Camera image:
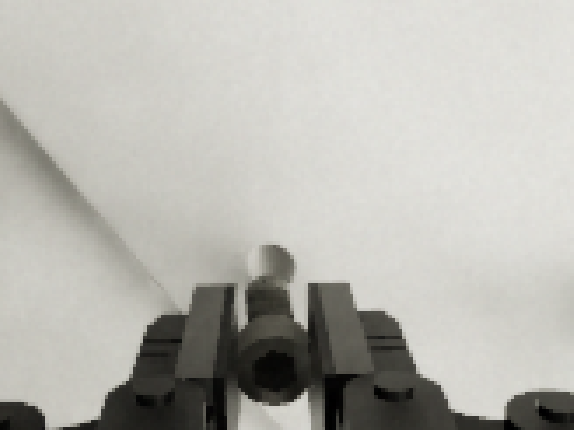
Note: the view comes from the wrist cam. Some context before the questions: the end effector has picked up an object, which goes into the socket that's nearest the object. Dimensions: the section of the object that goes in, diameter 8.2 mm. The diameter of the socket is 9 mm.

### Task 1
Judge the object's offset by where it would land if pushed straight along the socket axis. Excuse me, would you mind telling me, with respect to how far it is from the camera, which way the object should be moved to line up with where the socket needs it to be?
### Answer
Nearer the camera
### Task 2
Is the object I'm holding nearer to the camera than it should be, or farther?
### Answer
It's farther than it should be.
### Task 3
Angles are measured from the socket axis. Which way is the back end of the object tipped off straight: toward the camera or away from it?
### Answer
The back end is tipped toward the camera.
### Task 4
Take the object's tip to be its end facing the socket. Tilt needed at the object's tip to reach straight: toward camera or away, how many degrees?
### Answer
Toward, 11°
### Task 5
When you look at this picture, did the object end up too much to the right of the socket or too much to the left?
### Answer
right
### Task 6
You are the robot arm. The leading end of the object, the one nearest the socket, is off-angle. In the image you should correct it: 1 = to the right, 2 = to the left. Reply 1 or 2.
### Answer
1
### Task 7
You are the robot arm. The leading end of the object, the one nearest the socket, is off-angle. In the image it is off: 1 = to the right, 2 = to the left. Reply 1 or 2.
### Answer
2
